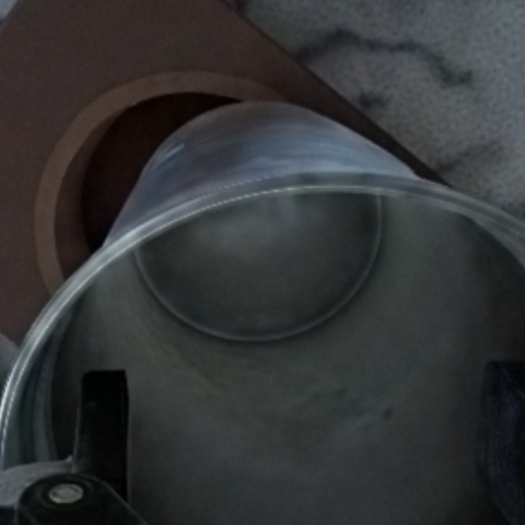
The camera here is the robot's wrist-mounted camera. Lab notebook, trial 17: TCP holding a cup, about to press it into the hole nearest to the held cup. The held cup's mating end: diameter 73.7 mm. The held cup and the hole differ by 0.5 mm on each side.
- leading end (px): (258, 222)
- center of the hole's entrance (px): (192, 233)
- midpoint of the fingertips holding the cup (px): (299, 404)
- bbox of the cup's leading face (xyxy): [135, 100, 379, 332]
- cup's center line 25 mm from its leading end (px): (267, 257)
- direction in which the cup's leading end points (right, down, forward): [-0.02, -0.39, 0.92]

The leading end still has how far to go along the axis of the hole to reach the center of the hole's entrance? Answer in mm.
Hard to tell when looking along the axis: roughly 0 to 19 mm. A side view would settle it.
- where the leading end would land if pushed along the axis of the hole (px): (258, 217)

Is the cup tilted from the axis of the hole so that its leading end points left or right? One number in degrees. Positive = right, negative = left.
-5.8

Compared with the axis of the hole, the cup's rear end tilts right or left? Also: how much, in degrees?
5.8 deg right

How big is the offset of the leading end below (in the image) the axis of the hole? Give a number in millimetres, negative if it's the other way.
-4.4

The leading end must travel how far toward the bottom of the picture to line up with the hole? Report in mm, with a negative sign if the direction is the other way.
4.4

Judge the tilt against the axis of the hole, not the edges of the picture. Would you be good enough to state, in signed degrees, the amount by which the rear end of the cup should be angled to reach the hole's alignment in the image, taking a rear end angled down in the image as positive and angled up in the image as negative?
-9.3°

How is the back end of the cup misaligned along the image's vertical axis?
Tilted down
